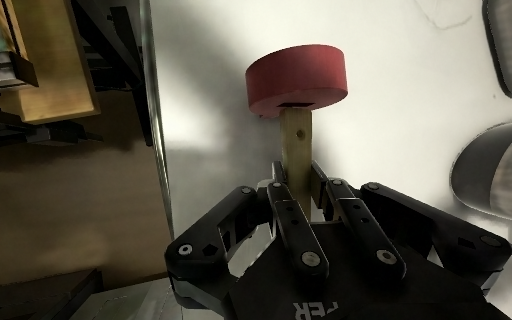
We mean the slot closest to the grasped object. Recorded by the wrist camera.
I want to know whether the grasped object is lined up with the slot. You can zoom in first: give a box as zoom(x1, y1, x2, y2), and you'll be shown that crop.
zoom(220, 60, 380, 220)
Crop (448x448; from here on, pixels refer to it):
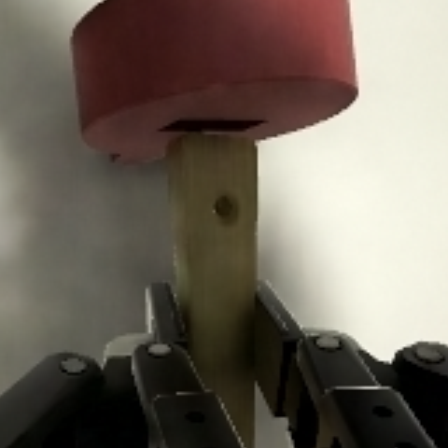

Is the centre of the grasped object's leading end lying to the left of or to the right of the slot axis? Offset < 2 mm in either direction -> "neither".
neither

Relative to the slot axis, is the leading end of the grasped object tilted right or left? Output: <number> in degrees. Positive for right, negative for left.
3.4

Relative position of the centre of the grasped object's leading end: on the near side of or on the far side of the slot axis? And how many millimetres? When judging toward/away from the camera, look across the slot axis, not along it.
Unclear from this view: probably between 2.0 mm to the near side and 12.0 mm to the far side. I'd look again from closer, or from another side.
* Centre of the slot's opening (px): (213, 125)
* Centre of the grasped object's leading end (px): (211, 137)
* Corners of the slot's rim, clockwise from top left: (155, 131), (178, 118), (271, 119), (243, 130)
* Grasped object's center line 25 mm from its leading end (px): (216, 230)
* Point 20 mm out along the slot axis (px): (221, 201)
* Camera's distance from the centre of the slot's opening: 16.0 cm
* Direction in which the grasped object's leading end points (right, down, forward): [-0.04, -1.00, 0.03]
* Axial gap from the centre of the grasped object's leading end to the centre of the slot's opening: 2.3 mm
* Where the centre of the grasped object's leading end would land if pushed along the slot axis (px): (211, 128)
